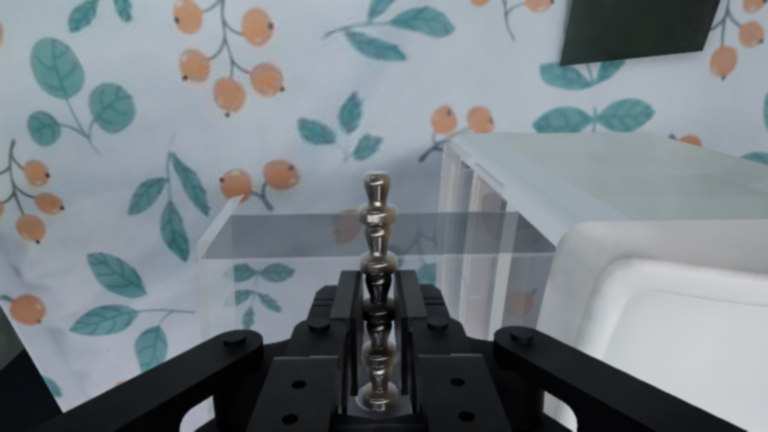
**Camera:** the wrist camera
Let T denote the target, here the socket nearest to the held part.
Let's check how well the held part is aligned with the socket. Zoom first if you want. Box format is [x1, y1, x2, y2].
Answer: [260, 242, 450, 432]
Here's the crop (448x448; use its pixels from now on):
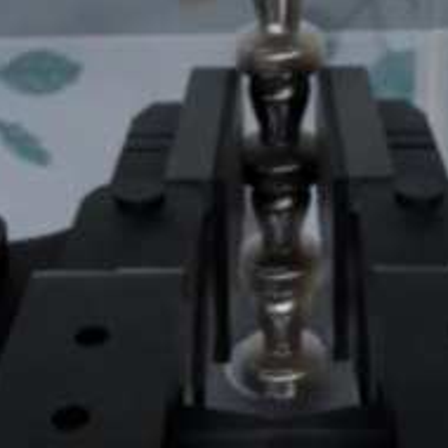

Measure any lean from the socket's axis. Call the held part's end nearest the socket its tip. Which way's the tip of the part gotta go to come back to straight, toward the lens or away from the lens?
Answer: Away

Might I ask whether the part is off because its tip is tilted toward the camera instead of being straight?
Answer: Yes

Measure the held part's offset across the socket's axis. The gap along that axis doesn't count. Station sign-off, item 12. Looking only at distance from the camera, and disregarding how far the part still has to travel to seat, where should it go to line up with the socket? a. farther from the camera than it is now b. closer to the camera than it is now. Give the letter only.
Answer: a

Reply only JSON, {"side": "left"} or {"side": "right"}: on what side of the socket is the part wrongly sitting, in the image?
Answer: {"side": "right"}

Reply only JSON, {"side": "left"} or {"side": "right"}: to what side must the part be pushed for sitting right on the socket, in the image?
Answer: {"side": "left"}

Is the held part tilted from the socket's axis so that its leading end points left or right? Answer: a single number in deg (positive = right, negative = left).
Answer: 0.1
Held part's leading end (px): (283, 379)
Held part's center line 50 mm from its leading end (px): (278, 49)
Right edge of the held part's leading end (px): (324, 378)
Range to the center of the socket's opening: 17.9 cm
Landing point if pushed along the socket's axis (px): (283, 390)
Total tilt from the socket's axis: 4.9°
